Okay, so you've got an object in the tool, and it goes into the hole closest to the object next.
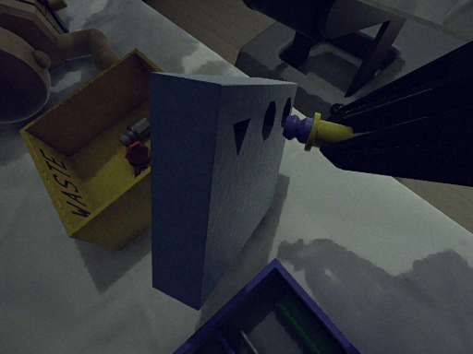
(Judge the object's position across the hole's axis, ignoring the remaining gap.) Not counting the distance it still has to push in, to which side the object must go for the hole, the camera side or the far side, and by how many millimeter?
To the camera side, 6.9 mm.

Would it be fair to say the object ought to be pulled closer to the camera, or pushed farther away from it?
pulled

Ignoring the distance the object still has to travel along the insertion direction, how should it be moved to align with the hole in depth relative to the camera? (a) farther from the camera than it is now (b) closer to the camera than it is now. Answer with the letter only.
b

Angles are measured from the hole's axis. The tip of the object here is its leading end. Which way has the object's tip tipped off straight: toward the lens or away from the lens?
Toward the lens, by 9°.

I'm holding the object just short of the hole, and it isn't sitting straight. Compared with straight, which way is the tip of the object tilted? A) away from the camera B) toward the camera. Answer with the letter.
B
